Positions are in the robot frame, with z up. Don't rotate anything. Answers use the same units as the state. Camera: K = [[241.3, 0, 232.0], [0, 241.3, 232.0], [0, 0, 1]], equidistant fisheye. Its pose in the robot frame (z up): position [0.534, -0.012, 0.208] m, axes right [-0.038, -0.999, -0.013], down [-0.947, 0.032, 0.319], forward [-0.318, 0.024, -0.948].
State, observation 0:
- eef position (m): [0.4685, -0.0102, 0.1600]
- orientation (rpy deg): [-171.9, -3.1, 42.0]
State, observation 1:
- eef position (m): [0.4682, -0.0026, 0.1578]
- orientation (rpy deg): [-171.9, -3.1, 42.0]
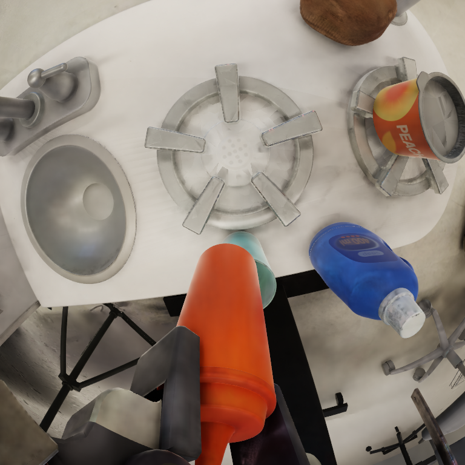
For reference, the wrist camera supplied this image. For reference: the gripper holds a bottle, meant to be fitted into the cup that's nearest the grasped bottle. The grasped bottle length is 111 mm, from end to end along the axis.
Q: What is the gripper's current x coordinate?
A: 0.4682 m

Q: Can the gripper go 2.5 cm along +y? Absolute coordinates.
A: [0.4682, 0.0224, 0.1578]
